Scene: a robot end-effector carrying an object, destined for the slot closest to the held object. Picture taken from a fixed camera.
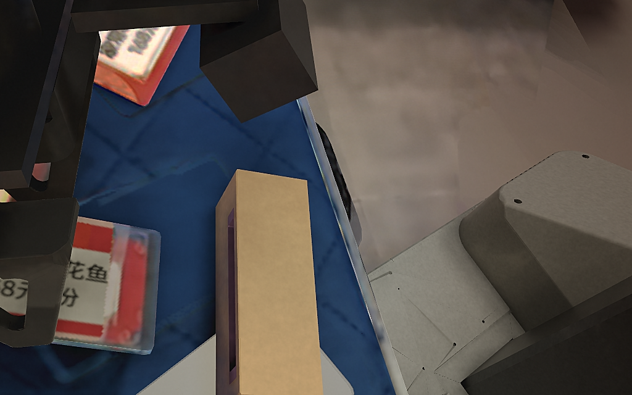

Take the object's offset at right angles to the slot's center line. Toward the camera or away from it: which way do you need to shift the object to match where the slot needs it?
Toward
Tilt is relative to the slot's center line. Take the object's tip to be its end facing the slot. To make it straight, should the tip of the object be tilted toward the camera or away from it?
The tip should be tilted 1.5° away from the camera.
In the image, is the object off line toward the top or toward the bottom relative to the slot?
Toward the bottom
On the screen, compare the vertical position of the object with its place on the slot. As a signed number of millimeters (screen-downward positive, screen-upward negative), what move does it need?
-2 mm
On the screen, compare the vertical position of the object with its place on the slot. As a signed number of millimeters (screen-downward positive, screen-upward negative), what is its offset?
+2 mm
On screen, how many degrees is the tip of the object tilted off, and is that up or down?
3.3°, down
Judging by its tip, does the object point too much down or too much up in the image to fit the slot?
down
